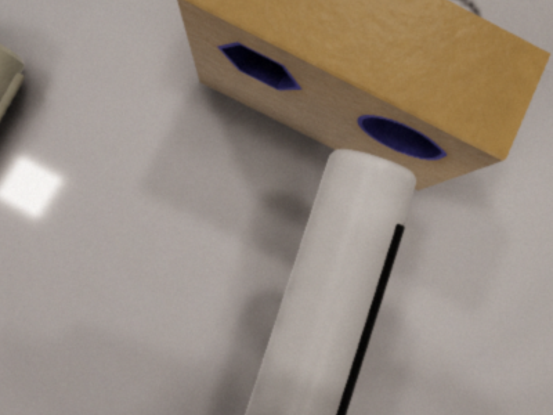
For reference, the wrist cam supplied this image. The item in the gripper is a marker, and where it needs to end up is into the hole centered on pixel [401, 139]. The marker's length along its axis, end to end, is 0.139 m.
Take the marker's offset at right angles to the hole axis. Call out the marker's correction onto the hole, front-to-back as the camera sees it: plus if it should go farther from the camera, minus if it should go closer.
+19.0 mm
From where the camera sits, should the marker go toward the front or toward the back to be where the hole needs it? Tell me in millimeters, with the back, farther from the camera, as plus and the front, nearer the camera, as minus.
+19.0 mm
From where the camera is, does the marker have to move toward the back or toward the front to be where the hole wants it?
back
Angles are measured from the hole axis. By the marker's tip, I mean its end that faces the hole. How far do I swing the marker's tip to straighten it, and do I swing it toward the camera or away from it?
6°, away from the camera
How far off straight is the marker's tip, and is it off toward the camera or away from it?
6°, toward the camera
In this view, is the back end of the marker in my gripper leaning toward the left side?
No
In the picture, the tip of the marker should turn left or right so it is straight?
right
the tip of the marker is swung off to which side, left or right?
left
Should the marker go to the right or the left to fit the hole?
It should go to the right.
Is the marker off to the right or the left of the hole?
It's off to the left.
